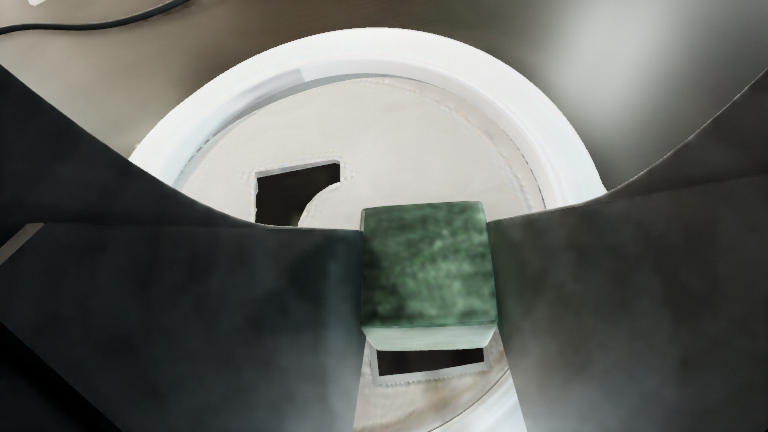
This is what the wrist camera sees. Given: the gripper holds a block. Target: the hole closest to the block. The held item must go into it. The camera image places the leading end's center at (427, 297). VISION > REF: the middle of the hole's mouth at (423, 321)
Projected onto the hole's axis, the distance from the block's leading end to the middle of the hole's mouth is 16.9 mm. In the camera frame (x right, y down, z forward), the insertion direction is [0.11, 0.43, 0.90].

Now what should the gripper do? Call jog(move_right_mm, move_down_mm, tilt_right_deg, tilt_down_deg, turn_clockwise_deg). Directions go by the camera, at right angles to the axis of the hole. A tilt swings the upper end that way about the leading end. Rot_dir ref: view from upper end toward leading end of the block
jog(-1.8, 3.1, 1, 1, -8)
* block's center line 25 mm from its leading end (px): (424, 266)
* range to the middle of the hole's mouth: 13.9 cm
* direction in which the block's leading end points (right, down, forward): [0.12, 0.45, 0.88]
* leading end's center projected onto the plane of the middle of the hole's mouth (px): (428, 310)
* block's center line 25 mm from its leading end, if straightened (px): (426, 268)
